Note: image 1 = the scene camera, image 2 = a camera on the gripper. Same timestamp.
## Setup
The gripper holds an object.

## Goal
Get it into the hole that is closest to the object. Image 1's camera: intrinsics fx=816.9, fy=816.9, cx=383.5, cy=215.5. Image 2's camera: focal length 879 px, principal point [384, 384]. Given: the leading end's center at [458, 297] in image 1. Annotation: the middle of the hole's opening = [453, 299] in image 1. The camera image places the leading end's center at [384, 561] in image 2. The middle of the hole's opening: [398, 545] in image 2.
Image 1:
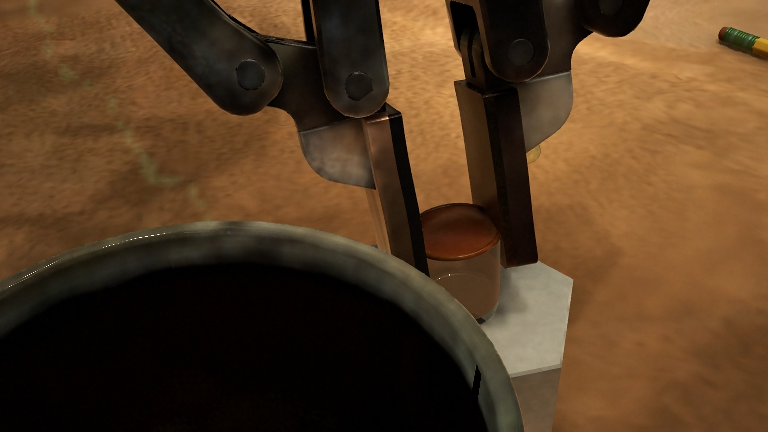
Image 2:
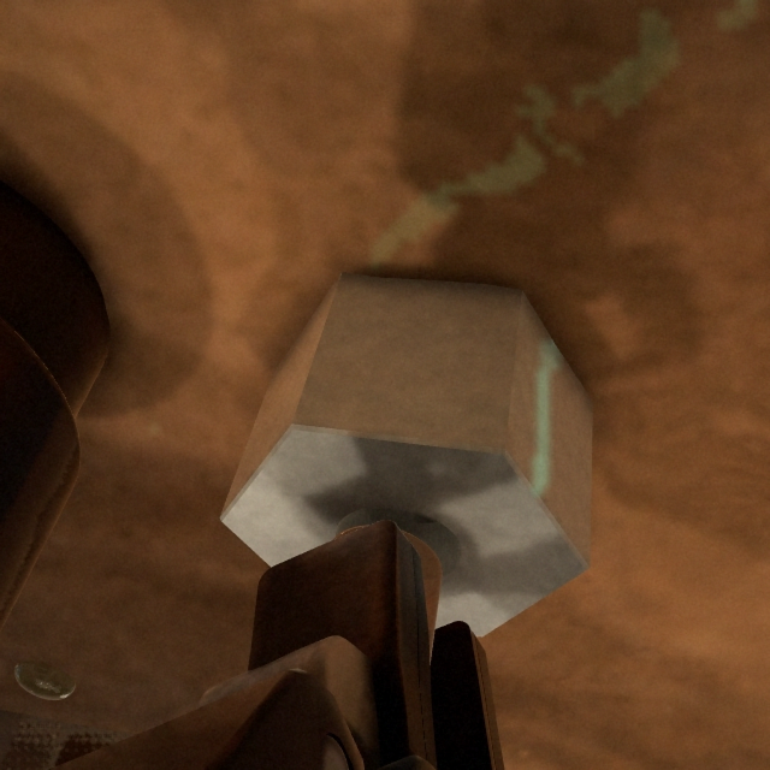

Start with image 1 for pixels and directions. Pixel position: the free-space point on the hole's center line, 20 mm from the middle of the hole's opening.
[457, 227]
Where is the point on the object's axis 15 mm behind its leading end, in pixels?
[454, 243]
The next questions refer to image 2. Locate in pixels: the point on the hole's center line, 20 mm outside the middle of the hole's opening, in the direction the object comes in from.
[375, 664]
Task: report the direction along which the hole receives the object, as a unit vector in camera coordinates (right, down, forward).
[0.17, -0.71, 0.68]
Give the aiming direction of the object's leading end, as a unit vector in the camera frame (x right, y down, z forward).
[0.18, -0.63, 0.75]
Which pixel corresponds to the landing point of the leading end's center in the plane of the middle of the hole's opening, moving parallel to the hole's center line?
[387, 549]
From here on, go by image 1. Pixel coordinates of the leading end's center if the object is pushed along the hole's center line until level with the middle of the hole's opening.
[458, 305]
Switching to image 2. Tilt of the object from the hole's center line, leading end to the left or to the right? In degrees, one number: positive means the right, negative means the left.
1
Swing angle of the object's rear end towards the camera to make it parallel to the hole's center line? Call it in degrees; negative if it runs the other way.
-6
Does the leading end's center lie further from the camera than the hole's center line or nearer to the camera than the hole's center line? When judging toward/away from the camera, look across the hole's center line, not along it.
Further
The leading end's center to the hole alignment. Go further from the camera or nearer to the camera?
Nearer
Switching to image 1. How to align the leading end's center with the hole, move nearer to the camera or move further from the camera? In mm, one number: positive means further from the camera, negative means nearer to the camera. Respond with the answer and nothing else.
2.0
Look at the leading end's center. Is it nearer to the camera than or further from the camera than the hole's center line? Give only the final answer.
Nearer
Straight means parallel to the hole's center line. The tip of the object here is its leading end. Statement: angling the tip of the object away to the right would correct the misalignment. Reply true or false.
false
